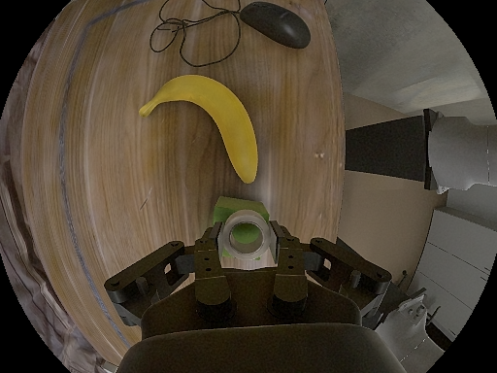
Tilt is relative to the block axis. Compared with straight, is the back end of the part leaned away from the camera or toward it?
Toward the camera
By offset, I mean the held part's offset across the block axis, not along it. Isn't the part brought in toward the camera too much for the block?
Yes
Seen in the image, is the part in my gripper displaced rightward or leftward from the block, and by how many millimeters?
Rightward, 7 mm
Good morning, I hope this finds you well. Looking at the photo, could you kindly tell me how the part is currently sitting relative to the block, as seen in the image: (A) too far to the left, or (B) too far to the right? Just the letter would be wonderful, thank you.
B
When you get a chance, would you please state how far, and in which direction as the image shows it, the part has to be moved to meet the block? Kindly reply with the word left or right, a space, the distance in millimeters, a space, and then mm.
left 7 mm
